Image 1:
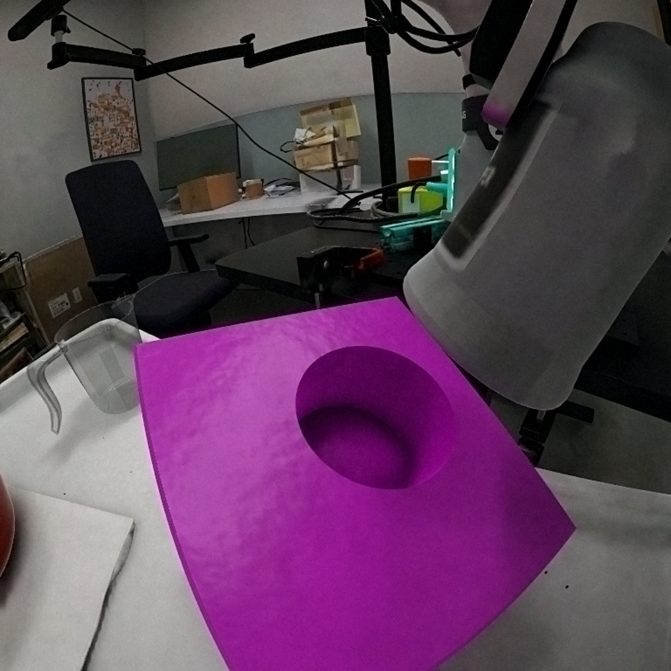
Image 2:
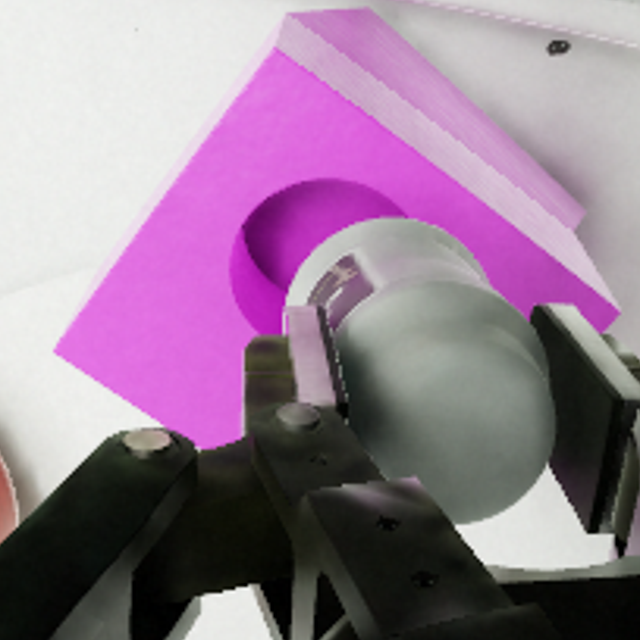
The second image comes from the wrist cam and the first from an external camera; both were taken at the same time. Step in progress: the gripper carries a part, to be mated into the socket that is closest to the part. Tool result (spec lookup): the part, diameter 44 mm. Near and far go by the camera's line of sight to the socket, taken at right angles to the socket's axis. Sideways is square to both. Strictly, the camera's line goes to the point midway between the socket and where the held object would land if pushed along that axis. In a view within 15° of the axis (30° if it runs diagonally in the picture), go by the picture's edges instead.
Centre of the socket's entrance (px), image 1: (380,408)
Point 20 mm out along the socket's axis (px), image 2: (327,306)
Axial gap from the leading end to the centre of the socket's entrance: 34.7 mm
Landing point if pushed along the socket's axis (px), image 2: (382,260)
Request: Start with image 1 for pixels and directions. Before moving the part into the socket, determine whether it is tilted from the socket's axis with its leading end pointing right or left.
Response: Left
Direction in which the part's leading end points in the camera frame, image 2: [-0.01, -0.22, 0.98]
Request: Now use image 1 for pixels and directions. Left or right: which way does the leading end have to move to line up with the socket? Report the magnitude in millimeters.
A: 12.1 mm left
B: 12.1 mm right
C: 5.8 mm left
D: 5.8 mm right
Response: A
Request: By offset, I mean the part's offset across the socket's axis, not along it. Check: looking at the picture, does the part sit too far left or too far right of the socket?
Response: Too far right
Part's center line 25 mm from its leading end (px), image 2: (410,354)
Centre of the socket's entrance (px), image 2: (327,272)
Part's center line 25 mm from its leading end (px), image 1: (554,239)
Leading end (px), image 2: (389,321)
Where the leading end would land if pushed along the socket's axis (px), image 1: (424,420)
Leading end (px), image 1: (487,334)
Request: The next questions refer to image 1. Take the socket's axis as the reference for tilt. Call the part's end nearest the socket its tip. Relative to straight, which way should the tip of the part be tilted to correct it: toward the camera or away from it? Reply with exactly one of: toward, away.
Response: away
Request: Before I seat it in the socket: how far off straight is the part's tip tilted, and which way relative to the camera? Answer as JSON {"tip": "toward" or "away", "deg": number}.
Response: {"tip": "toward", "deg": 11.9}
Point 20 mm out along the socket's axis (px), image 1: (407,362)
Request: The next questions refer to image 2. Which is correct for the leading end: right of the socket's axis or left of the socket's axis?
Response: Right
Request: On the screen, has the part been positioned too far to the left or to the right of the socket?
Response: It has been positioned too far to the right.
